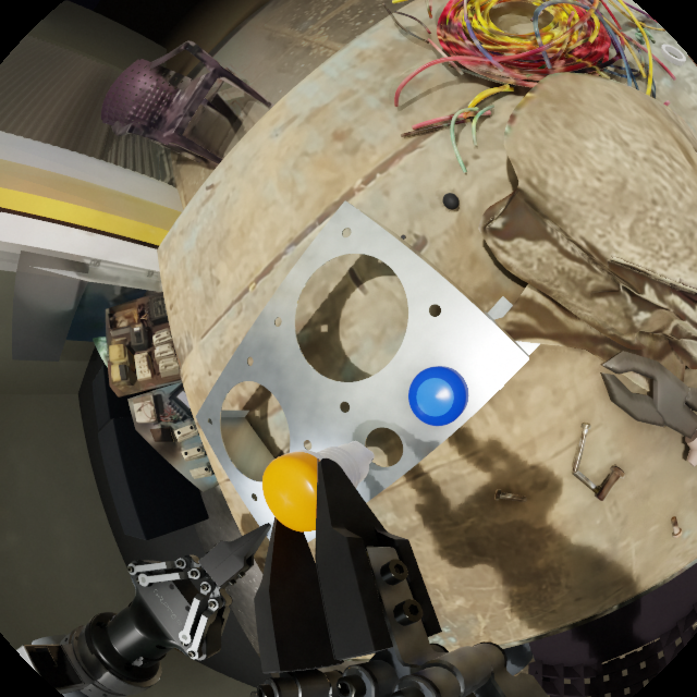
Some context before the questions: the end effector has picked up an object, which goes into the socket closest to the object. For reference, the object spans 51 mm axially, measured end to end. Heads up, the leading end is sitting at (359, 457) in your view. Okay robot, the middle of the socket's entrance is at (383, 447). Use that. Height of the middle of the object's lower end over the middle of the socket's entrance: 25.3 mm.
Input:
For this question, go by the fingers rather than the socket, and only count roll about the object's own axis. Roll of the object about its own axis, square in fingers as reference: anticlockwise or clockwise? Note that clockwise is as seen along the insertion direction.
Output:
Anticlockwise
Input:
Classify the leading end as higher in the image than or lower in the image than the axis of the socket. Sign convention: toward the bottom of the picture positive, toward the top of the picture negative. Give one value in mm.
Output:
-1.2
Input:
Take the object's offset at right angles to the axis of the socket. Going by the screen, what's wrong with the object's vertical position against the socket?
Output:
It's high
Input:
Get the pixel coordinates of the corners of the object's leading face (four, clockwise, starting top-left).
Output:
(356, 438), (377, 453), (362, 476), (343, 461)
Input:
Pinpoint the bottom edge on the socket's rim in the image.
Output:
(383, 467)
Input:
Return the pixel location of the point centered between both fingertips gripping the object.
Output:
(300, 484)
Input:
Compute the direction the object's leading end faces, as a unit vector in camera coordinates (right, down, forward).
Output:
[0.48, 0.03, 0.88]
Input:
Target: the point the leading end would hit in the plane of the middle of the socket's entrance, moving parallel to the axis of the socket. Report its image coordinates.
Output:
(382, 445)
